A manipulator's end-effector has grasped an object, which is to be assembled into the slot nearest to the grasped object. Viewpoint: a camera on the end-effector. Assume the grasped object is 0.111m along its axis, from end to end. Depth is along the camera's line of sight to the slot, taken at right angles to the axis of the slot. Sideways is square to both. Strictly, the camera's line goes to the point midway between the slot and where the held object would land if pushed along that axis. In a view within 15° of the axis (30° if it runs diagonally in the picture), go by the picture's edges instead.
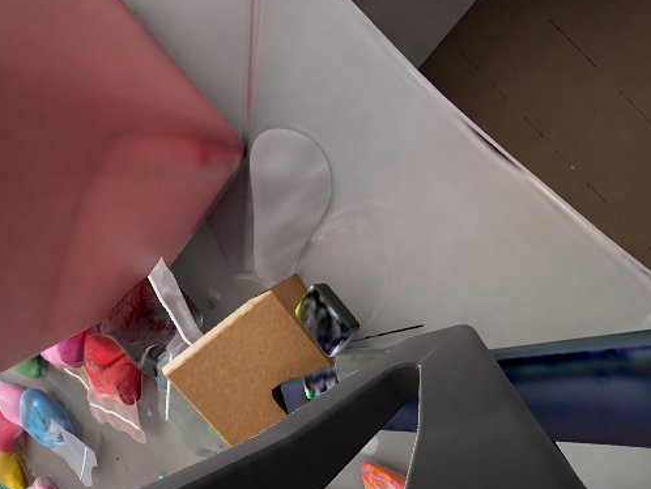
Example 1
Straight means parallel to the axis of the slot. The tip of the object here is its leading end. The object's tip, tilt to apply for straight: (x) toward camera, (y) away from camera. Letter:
y
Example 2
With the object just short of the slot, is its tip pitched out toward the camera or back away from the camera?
Out toward the camera
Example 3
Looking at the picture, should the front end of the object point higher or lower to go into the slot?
higher
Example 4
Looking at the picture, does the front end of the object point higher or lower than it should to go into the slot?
lower
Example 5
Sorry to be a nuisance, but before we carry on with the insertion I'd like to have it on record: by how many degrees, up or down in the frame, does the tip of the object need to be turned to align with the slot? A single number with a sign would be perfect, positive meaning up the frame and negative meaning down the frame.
+10°
